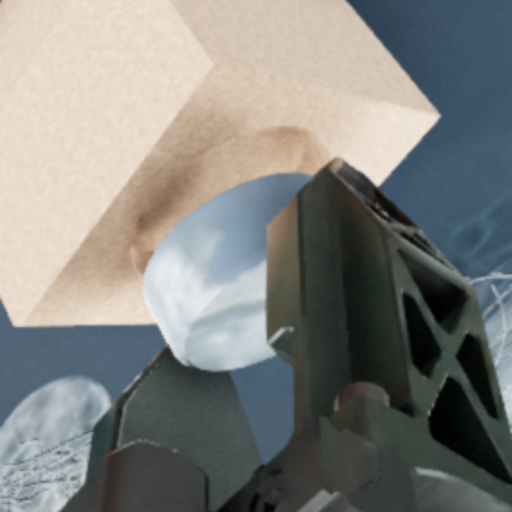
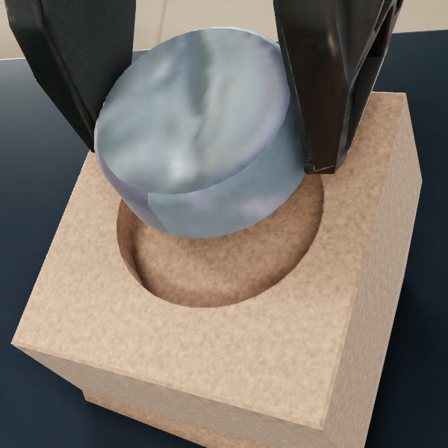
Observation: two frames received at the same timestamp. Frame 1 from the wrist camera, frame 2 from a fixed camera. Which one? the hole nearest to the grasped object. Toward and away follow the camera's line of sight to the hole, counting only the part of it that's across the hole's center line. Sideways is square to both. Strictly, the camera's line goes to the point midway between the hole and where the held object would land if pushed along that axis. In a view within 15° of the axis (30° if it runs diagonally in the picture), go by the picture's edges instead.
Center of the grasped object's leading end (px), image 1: (240, 246)
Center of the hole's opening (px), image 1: (233, 209)
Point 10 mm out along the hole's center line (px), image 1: (260, 250)
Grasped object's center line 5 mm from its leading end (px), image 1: (254, 268)
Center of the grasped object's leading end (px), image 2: (213, 149)
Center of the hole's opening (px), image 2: (214, 207)
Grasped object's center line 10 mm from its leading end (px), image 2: (195, 118)
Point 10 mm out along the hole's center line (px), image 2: (197, 181)
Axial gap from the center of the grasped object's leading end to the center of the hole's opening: 10 mm
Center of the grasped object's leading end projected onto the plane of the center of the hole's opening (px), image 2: (230, 178)
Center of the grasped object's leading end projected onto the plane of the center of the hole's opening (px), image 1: (211, 201)
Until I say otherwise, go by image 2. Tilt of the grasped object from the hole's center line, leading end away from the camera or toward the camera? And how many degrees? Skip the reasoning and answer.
Toward, 1 degree
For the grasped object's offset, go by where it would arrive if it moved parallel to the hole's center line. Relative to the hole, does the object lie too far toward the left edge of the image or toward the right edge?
It lies too far toward the right edge.
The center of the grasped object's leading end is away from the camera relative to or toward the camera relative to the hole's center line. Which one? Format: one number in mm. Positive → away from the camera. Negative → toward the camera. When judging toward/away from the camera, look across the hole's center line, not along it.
4
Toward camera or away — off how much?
4 mm away from the camera.
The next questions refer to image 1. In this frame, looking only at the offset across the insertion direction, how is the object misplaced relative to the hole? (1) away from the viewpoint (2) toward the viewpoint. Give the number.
2
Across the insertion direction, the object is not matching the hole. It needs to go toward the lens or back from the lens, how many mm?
Back from the lens, 6 mm.
